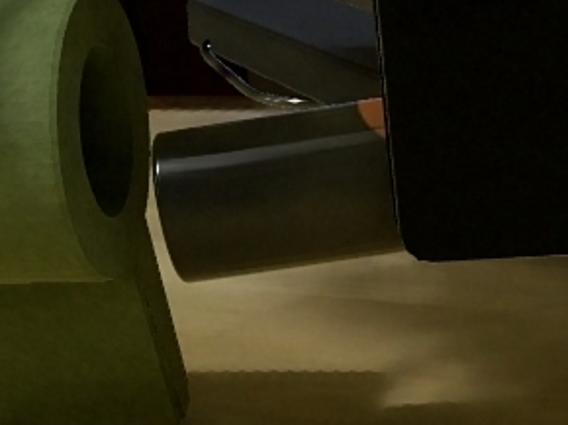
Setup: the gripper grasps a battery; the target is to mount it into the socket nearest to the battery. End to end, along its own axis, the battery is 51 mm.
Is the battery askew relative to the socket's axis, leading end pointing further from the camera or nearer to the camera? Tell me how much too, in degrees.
8° nearer

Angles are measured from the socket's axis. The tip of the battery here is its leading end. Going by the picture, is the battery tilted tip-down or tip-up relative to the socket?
tip-down

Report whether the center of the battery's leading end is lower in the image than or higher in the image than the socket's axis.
lower

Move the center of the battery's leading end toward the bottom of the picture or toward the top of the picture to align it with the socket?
up

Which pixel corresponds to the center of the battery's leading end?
(162, 209)

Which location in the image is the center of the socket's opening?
(107, 129)

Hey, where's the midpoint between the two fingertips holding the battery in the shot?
(513, 229)

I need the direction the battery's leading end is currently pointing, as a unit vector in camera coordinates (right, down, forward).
[-0.96, 0.21, 0.17]

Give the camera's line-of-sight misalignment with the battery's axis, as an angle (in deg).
81

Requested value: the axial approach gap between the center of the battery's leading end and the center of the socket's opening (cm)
0.48

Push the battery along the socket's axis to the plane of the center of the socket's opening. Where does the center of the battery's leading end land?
(113, 211)
